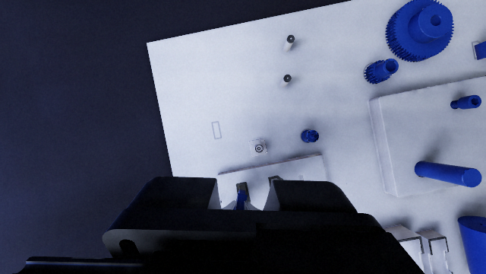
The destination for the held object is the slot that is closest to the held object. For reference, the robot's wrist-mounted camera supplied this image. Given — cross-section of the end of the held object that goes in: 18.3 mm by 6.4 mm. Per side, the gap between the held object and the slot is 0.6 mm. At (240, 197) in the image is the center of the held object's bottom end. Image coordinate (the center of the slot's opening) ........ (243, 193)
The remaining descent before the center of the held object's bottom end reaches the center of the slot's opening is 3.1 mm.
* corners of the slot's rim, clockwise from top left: (238, 185), (245, 184), (248, 201), (241, 203)
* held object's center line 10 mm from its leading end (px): (240, 203)
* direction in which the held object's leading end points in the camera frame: [0.01, -0.21, 0.98]
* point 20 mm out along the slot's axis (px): (243, 201)
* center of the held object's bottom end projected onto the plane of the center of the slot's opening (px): (240, 196)
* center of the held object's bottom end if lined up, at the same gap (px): (243, 194)
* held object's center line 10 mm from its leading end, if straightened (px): (240, 201)
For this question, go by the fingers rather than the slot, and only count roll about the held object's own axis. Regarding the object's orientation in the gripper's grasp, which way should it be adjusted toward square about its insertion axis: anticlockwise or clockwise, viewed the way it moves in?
Anticlockwise
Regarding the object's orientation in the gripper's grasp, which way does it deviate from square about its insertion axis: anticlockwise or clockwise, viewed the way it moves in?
Clockwise
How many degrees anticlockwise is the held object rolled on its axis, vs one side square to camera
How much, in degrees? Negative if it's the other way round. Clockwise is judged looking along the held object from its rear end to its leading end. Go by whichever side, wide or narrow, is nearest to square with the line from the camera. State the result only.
-12.2
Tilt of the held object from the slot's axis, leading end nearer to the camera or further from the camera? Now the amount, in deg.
11.7° nearer
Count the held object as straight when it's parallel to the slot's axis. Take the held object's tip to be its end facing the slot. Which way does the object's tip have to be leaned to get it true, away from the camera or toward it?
Away
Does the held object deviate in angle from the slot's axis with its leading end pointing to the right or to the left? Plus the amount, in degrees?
0.9° left
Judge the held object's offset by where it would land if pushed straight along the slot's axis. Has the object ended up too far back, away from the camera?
Yes
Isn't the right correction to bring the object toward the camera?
Yes
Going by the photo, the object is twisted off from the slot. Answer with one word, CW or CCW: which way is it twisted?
CW
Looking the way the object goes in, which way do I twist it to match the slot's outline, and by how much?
Counterclockwise, 25.3°
